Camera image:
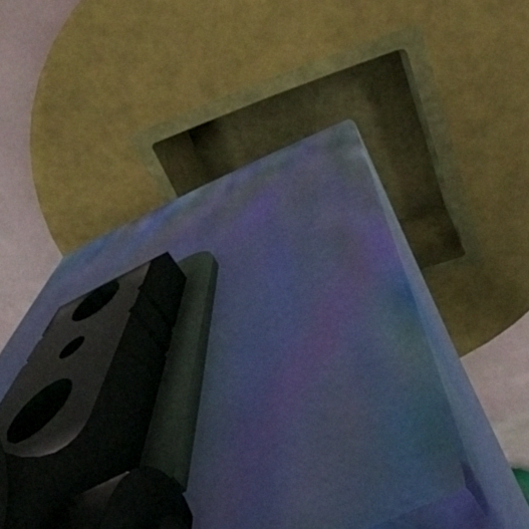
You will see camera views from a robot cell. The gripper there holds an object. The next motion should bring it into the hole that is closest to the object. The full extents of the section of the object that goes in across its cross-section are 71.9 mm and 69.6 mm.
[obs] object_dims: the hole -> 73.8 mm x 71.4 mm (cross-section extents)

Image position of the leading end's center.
[267, 307]
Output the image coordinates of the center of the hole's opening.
[314, 204]
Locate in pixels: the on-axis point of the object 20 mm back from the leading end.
[265, 372]
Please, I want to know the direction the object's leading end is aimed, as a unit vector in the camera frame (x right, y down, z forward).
[-0.04, -0.33, 0.94]
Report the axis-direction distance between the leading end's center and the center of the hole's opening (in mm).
33.6 mm
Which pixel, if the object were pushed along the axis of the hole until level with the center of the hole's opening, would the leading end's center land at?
[276, 221]
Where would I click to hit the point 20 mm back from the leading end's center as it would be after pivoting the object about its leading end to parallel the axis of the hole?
[259, 382]
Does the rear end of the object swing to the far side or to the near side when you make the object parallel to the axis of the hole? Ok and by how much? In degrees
Far side, 7.8°
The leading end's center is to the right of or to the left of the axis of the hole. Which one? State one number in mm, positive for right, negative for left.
-10.7
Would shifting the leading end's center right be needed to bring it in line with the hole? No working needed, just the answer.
Yes
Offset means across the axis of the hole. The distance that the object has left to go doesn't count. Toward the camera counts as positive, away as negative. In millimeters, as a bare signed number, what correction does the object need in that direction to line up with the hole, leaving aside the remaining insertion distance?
6.6
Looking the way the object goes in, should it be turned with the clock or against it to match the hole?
With it
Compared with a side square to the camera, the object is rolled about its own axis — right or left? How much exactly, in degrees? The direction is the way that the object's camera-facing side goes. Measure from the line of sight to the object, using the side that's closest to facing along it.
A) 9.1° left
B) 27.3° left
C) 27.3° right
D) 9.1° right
B
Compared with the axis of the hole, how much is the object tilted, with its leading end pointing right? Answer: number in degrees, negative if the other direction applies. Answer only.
-3.4
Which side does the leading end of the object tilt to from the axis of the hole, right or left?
Left
